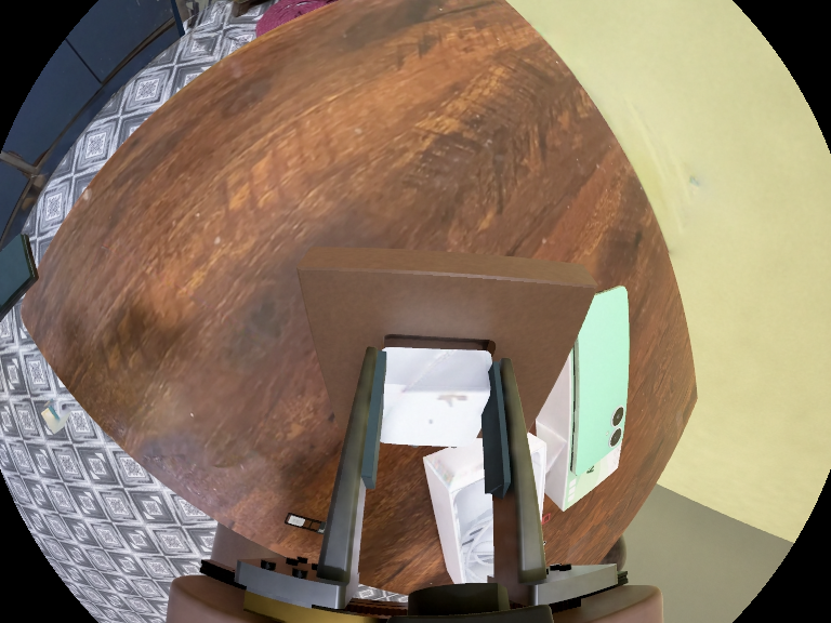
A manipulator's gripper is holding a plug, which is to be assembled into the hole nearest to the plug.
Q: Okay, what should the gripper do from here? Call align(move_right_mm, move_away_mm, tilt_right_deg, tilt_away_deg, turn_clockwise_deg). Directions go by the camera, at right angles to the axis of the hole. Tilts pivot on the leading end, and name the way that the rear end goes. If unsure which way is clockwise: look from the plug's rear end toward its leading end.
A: align(0.6, -0.4, 0, -1, 1)
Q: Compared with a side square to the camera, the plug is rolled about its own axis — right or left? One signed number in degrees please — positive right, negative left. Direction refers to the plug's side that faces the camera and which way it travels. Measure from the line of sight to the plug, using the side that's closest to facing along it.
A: 1
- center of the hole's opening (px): (432, 375)
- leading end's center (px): (431, 380)
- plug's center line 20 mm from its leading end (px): (429, 419)
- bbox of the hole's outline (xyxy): [374, 332, 497, 407]
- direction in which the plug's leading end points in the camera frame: [0.06, -0.61, 0.79]
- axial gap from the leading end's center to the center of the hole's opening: 2.8 mm
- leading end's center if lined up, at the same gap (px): (432, 380)
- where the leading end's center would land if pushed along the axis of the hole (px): (431, 375)
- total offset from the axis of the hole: 0.7 mm
